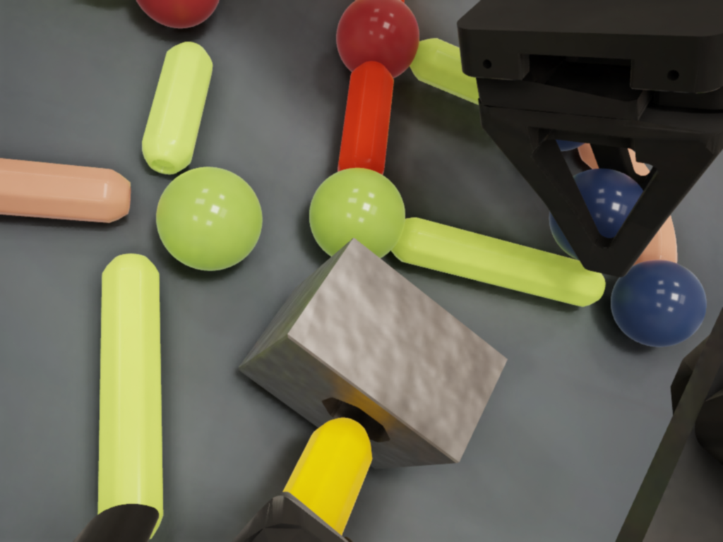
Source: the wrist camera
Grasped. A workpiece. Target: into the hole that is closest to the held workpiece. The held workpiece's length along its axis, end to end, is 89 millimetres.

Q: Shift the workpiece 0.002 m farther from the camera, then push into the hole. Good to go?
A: Not yet. That move goes the wrong way. Swing the workpiece's back end 4° left and 21° farther from the camera, pivoting on its leading end. Move the workpiece 0.002 m closer to the camera. Then guide it straight in.
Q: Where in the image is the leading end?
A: [349, 430]
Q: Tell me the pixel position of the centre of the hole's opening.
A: [355, 420]
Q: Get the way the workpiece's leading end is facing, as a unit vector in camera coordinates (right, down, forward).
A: [0.33, -0.57, 0.76]
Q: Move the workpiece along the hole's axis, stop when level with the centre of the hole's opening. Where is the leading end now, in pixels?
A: [354, 422]
